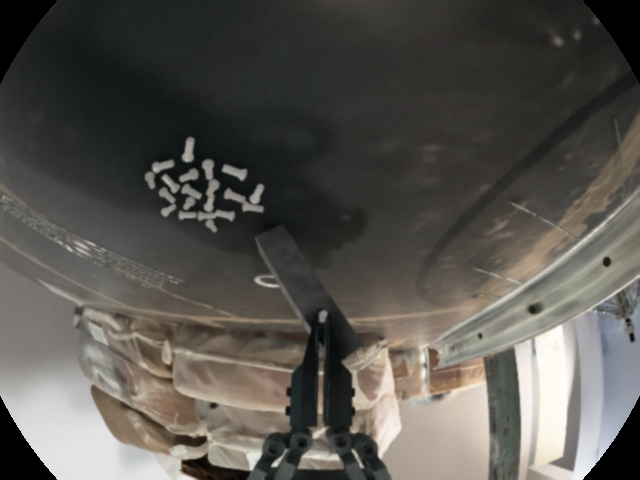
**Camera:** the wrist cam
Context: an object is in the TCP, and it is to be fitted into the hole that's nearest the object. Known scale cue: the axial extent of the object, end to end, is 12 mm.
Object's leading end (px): (321, 317)
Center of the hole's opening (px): (320, 314)
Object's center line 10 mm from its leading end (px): (323, 314)
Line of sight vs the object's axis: 11°
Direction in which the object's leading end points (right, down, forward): [-0.09, 0.46, 0.88]
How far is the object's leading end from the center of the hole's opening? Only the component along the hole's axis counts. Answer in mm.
Unclear from nearly end-on: probably 0 to 8 mm. A look from the side would settle it.
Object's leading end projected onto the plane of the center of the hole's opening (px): (320, 318)
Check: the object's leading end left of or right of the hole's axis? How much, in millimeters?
Right, 0.5 mm
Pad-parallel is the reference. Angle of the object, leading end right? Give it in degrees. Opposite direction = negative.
-2
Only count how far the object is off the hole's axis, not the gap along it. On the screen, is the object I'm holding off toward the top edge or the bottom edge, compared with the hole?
bottom
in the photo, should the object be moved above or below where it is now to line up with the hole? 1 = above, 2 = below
1
